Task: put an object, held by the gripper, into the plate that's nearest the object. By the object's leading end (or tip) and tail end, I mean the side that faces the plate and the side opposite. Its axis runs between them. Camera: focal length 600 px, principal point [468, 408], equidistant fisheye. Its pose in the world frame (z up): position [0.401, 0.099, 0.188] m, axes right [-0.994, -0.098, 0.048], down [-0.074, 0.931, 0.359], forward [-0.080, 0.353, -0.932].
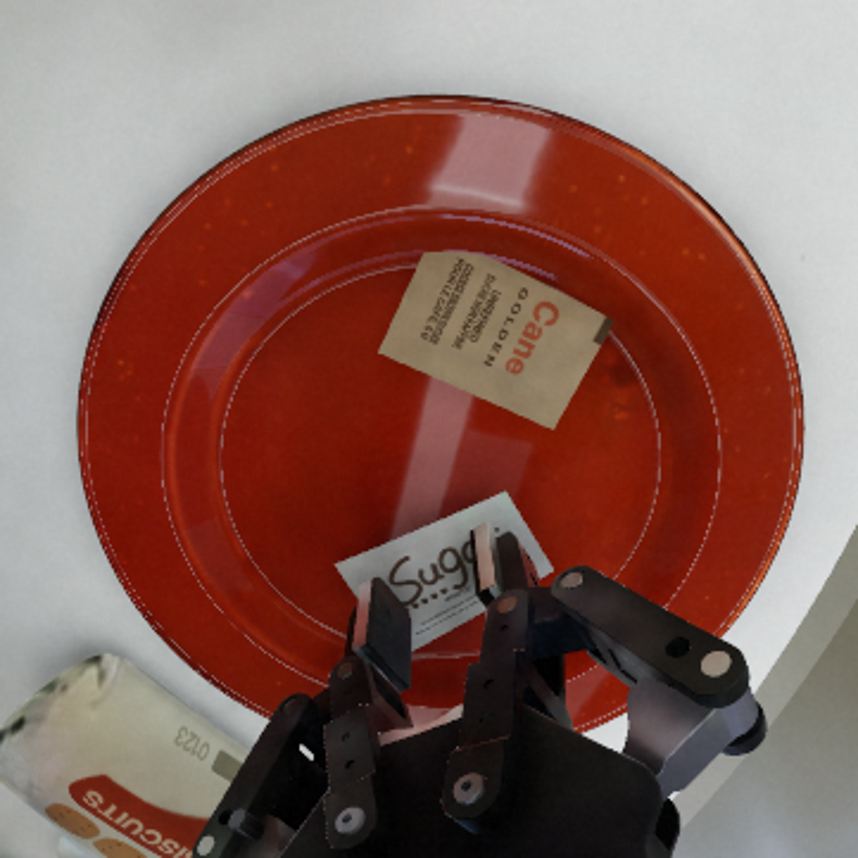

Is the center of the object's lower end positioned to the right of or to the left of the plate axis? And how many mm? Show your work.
Leading end at [444, 574], plate at [424, 518]
Gap along the axis ≈ 4.7 mm
Pushed straight in, it lands at [444, 566]
Its miss has a component of 20.2 px to the right
Scale that way ≈ 3.01 px/mm
Offset = 20.2 / 3.01 = 6.7 mm
Final answer: right, 6.7 mm
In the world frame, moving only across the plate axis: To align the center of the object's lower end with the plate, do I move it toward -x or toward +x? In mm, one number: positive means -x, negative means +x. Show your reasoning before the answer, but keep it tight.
Move to the right ≈ -6.7 mm, along [-1.00, -0.07, 0.00]
Move away from the viewer ≈ -19.2 mm, along [-0.07, 1.00, 0.00]
x: -6.7 × -1.0 + -19.2 × -0.07 = 8.0 mm
Final answer: -8.0
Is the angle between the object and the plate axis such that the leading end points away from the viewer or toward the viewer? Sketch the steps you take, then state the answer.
If it were straight, the object would be seen about 37° from end-on
It's seen about 29° from end-on
Its tail end leans 37 - 29 = 8° toward the viewer, so its leading end points away from the viewer
Final answer: away
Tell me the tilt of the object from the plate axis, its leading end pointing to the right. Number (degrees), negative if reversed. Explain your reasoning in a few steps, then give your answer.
Leading end at [444, 574]
10 mm back along its center line: [442, 589]
If it were straight, that would be at [445, 593]
The difference has a component of 2.6 px to the left
At about 3.13 px/mm, that's 2.6 / 3.13 = 0.8 mm
Its tail end leans asin(0.8 / 10) = 5° that way, so its leading end points to the right
Final answer: 5
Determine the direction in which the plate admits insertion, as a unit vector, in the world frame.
[0.00, 0.00, -1.00]
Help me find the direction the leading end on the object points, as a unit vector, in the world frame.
[-0.09, 0.13, -0.99]
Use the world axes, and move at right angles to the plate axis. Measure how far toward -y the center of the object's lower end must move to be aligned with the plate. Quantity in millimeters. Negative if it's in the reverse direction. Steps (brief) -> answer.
Move to the right ≈ -6.7 mm, along [-1.00, -0.07, 0.00]
Move away from the viewer ≈ -19.2 mm, along [-0.07, 1.00, 0.00]
y: -6.7 × -0.07 + -19.2 × 1.0 = -18.7 mm
Final answer: 18.7
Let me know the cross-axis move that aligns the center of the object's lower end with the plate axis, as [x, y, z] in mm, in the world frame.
[8.1, -18.7, 0.0]
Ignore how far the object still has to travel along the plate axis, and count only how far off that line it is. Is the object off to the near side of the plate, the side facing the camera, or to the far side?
far
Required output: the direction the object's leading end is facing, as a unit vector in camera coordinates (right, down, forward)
[0.03, -0.23, 0.97]
